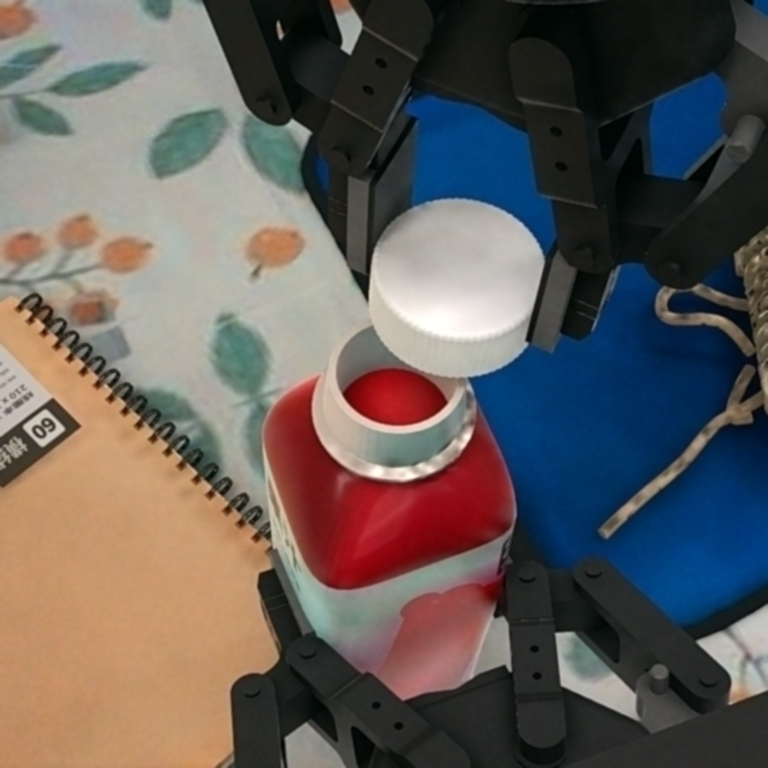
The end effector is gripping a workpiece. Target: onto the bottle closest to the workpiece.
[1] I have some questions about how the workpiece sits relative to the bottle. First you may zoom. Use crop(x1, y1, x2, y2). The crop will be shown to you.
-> crop(220, 140, 670, 590)
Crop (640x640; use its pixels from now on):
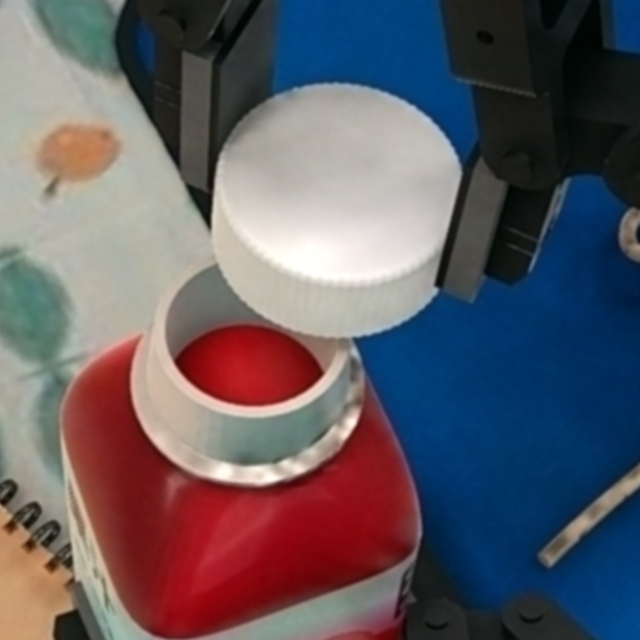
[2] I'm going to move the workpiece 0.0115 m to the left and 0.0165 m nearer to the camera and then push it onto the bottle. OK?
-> Yes. It's already straight, so go ahead.
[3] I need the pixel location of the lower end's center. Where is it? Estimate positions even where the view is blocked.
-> (332, 235)
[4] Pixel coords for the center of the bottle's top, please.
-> (252, 330)
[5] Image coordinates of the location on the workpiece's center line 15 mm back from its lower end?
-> (340, 183)
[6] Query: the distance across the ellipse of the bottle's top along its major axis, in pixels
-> 197 px
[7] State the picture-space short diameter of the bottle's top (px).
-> 170 px
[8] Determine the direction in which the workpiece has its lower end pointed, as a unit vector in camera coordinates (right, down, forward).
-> [-0.04, 0.52, 0.85]
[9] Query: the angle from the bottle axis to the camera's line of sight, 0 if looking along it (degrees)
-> 31 degrees
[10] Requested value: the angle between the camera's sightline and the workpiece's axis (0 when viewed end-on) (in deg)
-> 35 degrees
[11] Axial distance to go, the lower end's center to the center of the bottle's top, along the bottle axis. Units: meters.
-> 0.0063 m
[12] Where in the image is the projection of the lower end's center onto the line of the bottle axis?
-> (253, 310)
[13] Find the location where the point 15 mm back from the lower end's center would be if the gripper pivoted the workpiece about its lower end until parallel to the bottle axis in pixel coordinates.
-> (340, 184)
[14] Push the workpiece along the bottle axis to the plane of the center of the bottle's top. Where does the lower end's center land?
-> (329, 255)
